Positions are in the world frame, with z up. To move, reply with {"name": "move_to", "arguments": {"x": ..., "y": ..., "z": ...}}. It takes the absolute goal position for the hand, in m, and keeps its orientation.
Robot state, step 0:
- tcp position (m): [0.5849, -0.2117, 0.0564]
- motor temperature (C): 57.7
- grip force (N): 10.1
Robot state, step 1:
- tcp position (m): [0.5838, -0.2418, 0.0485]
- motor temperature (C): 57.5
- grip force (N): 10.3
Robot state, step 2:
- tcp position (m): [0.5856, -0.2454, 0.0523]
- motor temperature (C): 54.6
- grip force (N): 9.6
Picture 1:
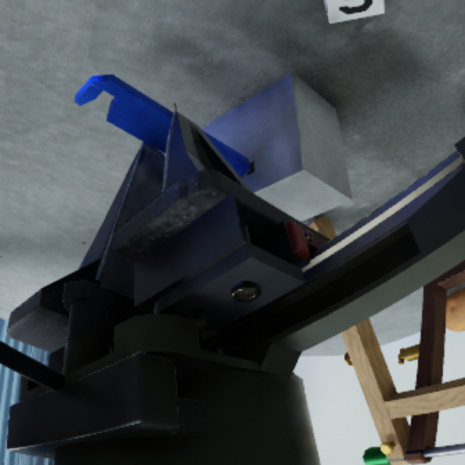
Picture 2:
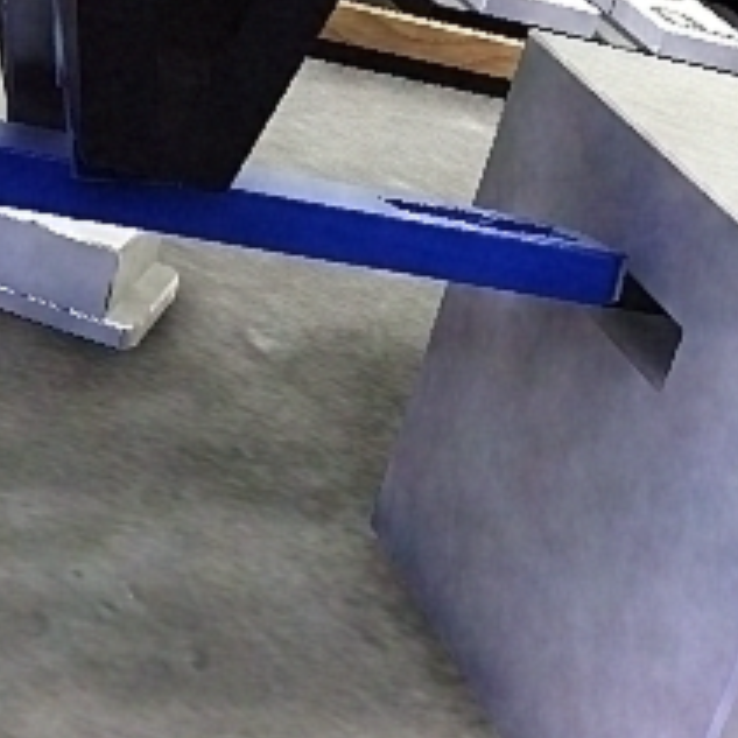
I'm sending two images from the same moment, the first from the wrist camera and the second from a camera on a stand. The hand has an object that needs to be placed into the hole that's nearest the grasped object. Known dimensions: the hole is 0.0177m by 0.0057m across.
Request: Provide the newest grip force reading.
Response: 9.6 N
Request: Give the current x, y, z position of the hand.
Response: [0.5856, -0.2454, 0.0523]
